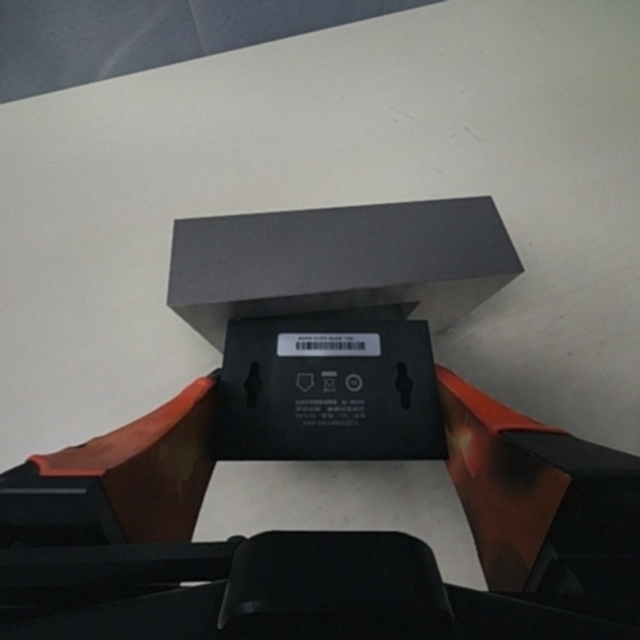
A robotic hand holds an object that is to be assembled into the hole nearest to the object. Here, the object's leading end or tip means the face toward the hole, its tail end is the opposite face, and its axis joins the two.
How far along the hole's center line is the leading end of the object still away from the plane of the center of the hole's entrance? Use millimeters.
5.0 mm
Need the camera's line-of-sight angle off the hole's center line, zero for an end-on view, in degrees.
69
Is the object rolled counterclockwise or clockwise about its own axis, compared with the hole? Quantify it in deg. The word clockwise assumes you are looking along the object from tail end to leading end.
1° counterclockwise
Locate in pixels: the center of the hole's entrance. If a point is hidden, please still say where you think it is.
[325, 320]
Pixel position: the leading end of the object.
[327, 329]
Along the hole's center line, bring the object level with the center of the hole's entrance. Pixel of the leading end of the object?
[325, 319]
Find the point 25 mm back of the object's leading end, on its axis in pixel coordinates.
[327, 386]
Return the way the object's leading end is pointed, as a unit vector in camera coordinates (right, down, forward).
[0.00, -0.93, 0.38]
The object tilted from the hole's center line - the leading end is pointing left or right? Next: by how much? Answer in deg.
7° right
